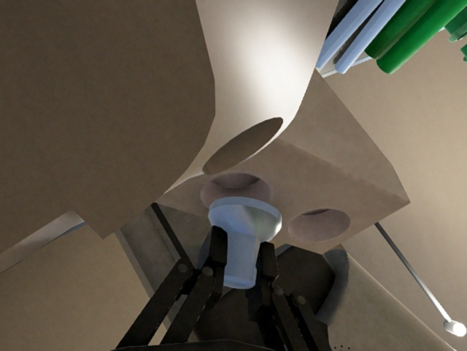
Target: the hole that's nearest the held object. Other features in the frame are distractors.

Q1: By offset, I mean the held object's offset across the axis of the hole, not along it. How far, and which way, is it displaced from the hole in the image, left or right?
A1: 4.5 mm right
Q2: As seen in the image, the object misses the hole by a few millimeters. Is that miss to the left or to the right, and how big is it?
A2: To the right, 4.5 mm
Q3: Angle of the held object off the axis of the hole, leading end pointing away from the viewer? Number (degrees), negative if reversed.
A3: -8.4
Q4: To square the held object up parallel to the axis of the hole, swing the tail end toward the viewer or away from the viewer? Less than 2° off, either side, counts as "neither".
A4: toward
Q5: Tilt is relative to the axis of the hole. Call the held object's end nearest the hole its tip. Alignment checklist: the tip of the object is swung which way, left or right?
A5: right
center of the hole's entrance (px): (235, 196)
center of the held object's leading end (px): (245, 214)
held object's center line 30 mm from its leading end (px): (235, 277)
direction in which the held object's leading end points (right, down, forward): [0.16, -0.83, 0.53]
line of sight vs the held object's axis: 64.8°
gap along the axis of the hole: 11.3 mm
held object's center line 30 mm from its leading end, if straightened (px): (248, 274)
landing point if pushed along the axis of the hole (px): (244, 196)
